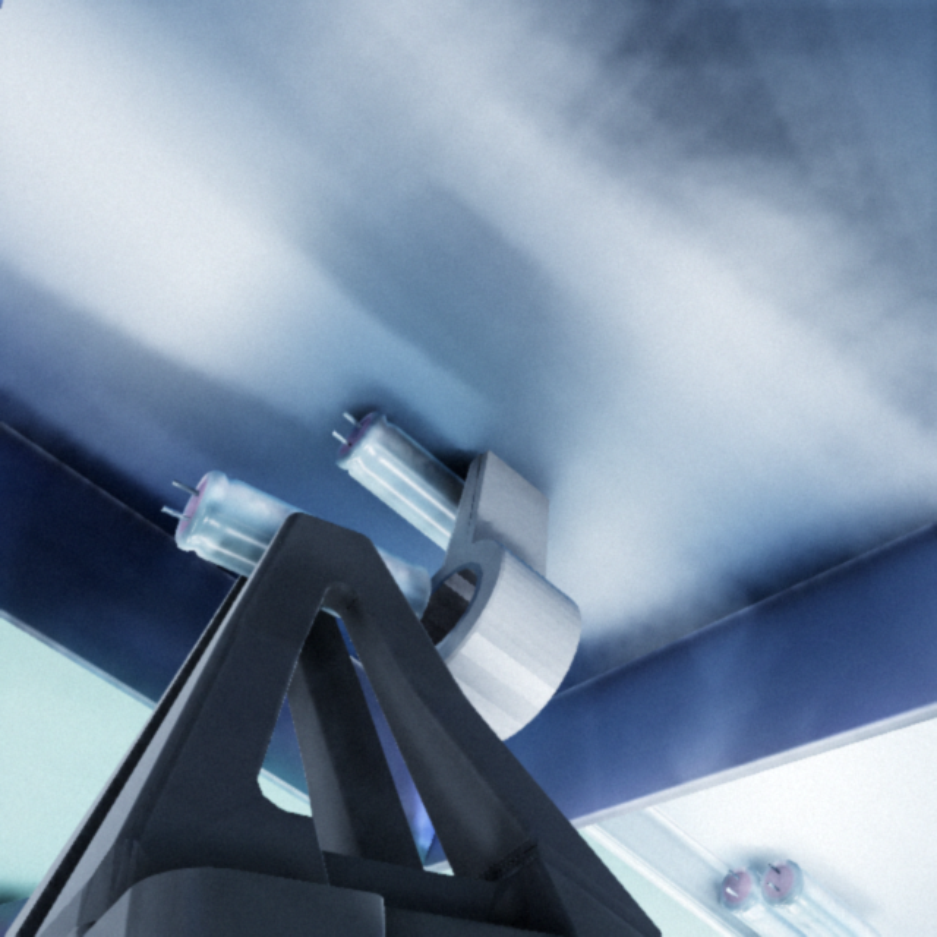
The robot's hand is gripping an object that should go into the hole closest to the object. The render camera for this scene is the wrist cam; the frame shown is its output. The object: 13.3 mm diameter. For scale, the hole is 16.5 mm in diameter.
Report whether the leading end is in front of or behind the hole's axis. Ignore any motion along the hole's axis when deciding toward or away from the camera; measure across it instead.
behind

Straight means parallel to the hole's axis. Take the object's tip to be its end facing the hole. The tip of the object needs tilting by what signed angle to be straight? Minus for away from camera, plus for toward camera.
+3°

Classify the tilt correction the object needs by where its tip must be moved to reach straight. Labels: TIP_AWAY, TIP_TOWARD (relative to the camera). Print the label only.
TIP_TOWARD

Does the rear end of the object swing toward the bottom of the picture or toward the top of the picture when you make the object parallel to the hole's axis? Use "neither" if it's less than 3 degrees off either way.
up

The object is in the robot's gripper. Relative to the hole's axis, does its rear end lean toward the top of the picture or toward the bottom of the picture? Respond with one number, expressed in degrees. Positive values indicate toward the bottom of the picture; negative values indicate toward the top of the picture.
+11
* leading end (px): (411, 605)
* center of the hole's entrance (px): (442, 610)
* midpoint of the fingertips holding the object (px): (305, 555)
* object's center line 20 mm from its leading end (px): (308, 558)
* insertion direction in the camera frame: [0.74, 0.60, 0.30]
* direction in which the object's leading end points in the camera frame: [0.82, 0.43, 0.37]
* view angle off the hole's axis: 69 degrees
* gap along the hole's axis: 2 mm
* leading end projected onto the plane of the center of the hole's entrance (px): (419, 611)
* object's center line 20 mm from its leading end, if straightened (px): (319, 538)
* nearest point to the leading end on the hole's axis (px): (434, 604)
